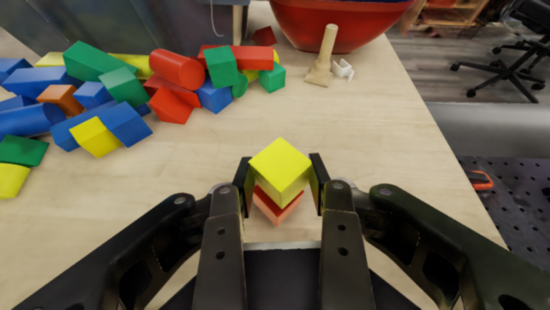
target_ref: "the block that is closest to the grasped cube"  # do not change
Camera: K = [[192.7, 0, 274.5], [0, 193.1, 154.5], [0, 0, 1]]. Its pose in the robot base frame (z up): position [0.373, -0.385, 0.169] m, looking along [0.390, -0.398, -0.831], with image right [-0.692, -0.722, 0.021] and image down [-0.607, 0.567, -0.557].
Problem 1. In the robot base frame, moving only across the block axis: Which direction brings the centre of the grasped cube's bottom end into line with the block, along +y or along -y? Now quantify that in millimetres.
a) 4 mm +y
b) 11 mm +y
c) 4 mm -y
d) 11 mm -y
a
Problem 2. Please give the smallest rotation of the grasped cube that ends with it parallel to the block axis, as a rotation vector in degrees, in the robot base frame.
[3, -4, 0]
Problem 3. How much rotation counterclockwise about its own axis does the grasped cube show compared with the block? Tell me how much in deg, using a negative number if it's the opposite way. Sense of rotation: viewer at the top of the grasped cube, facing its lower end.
-1
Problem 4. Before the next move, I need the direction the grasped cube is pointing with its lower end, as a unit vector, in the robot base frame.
[-0.06, -0.06, -1.00]
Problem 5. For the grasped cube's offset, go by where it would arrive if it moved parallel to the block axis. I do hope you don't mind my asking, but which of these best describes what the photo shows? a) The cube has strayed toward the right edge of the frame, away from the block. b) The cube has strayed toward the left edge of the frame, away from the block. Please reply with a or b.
a
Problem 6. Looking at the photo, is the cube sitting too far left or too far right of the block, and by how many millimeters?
Too far right, 2 mm
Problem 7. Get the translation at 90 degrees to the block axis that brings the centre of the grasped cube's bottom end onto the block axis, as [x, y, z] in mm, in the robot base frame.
[0.1, 3.7, 0.0]
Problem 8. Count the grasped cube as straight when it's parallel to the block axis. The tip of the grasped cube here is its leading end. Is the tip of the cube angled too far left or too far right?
Too far right
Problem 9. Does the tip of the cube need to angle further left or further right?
Further left
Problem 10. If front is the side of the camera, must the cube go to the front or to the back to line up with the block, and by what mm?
To the front, 3 mm.
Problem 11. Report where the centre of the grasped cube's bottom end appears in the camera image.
(281, 182)
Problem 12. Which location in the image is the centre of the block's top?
(277, 190)
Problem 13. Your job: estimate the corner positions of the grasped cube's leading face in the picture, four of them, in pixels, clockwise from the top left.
(254, 181), (281, 159), (310, 183), (282, 210)
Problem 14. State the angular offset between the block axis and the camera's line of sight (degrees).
24
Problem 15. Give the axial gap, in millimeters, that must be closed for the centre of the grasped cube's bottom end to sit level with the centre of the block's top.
8 mm
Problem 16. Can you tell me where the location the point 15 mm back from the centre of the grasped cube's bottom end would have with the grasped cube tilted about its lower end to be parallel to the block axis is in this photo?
(283, 172)
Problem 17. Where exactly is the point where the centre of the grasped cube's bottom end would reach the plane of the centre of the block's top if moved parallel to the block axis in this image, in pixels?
(281, 187)
